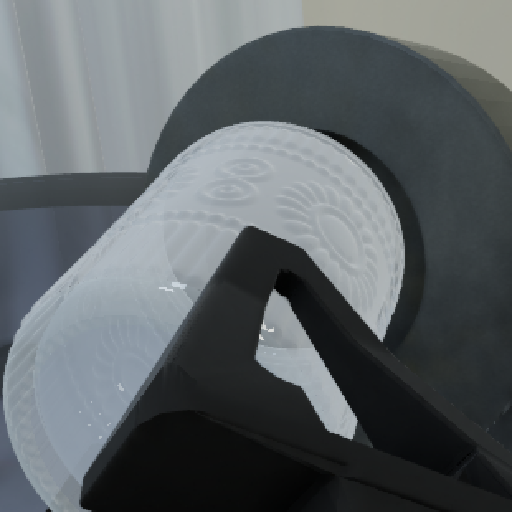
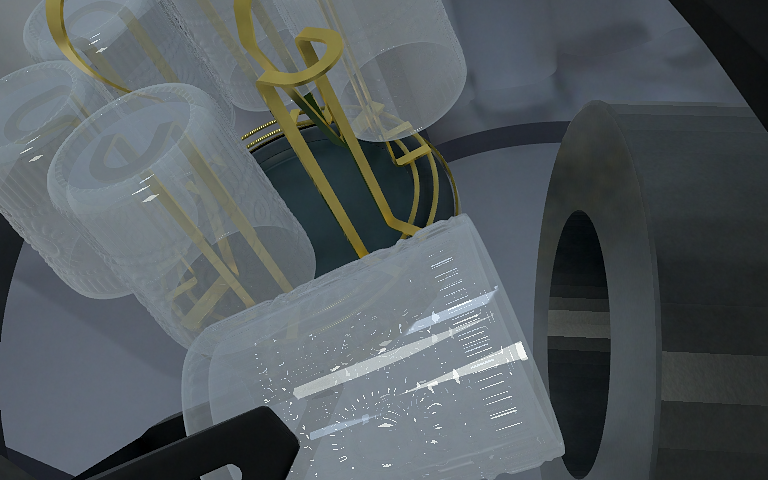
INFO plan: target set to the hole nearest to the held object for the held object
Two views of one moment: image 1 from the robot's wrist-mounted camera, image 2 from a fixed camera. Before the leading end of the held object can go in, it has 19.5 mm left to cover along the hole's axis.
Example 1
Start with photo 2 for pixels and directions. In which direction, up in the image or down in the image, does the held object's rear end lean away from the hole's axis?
down
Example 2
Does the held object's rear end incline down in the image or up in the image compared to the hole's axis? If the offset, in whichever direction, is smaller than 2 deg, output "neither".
down
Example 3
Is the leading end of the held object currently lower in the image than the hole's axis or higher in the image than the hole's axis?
higher
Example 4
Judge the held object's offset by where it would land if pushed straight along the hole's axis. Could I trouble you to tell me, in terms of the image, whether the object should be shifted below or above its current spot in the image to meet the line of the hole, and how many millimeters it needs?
Below, 2.8 mm
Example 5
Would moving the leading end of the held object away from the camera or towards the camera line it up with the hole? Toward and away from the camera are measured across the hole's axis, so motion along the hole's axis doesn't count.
away
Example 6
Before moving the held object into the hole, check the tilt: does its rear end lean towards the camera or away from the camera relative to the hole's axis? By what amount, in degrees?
away, 5 deg
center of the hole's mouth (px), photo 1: (305, 254)
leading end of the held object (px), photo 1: (274, 242)
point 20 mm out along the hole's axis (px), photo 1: (271, 263)
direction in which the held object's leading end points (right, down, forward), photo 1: [0.29, -0.30, 0.91]
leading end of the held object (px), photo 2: (513, 328)
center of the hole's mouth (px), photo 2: (572, 340)
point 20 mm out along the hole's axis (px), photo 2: (508, 337)
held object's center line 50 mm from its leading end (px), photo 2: (364, 385)
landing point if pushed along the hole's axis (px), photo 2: (576, 331)
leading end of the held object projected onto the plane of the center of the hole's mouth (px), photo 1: (306, 235)
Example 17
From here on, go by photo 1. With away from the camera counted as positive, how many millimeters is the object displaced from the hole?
-2.4 mm
